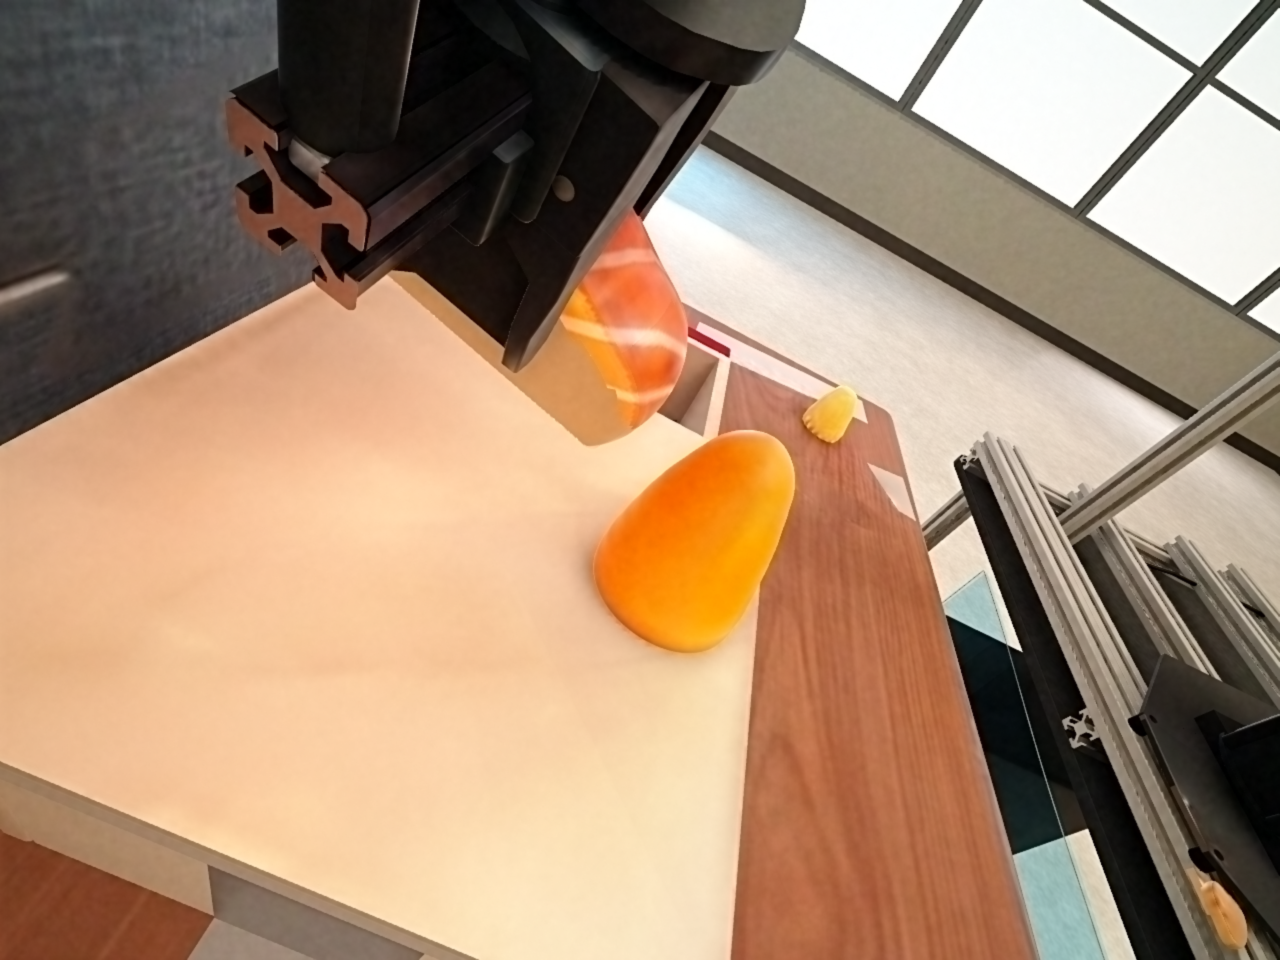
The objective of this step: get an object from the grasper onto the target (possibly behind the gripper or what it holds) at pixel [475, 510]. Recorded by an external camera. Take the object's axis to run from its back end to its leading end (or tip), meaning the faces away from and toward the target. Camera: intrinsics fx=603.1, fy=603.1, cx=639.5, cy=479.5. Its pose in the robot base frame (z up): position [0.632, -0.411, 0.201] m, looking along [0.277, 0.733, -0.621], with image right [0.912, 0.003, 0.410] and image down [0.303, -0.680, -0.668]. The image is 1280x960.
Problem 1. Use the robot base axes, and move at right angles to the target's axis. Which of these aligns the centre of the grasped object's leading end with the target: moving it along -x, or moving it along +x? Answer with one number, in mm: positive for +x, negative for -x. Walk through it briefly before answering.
Move right ≈ 4.7 mm, along [1.00, -0.04, 0.00]
Move to the far side ≈ -6.7 mm, along [0.04, 1.00, 0.00]
x: 4.7 × 1.0 + -6.7 × 0.04 = 4.4 mm
Final answer: 4.4
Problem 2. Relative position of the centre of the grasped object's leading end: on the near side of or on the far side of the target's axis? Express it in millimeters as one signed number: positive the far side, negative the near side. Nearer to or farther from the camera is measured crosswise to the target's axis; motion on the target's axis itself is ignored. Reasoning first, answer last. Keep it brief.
Leading end at [518, 321], target at [475, 510]
Gap along the axis ≈ 44.4 mm
Pushed straight on, it lands at [462, 483]
Its miss has a component of 21.8 px to the far side
Scale that way ≈ 3.25 px/mm
Offset = 21.8 / 3.25 = 6.7 mm
Final answer: 6.7
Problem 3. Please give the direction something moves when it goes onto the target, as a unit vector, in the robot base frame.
[0.00, 0.00, -1.00]
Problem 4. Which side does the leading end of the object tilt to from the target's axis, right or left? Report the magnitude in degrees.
16° left
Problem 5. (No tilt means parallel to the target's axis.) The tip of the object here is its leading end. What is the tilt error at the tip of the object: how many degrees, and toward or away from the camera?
11° away from the camera
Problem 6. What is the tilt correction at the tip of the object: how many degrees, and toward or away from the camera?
11° toward the camera
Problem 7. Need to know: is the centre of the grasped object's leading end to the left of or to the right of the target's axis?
left
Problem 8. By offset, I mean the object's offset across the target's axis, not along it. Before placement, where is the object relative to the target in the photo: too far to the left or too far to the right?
It's too far to the left.
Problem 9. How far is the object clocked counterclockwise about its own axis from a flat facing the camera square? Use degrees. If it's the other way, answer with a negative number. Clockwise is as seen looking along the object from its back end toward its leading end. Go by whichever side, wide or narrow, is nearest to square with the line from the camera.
-2
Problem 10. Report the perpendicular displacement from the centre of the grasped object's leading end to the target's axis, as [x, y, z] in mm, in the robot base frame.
[4.4, -6.9, 0.0]
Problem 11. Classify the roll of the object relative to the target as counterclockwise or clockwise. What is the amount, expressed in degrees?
1° clockwise
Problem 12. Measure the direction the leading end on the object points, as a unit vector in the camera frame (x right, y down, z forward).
[-0.63, 0.42, 0.66]
